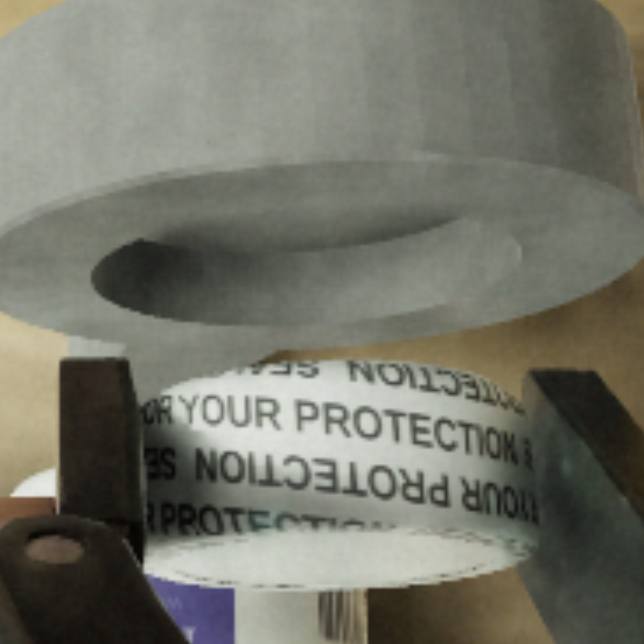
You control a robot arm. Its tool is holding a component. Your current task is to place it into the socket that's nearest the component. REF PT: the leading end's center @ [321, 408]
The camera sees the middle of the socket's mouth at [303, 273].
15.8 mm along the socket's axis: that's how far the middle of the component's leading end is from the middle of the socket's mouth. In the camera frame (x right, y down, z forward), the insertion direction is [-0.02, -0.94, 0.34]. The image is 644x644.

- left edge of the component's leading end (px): [129, 417]
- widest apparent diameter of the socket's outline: 431 px
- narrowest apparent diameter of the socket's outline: 117 px
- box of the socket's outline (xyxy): [90, 207, 521, 326]
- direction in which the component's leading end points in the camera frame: [-0.01, -0.92, 0.39]
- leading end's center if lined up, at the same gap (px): [313, 420]
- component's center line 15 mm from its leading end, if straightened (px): [333, 560]
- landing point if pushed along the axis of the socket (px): [310, 257]
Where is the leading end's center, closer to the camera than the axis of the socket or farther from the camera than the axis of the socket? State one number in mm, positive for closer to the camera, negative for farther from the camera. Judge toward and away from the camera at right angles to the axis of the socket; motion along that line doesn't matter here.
6.1
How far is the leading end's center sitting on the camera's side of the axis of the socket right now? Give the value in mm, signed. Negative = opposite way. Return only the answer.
6.1
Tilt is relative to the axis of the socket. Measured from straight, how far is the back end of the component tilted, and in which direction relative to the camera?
3°, toward the camera
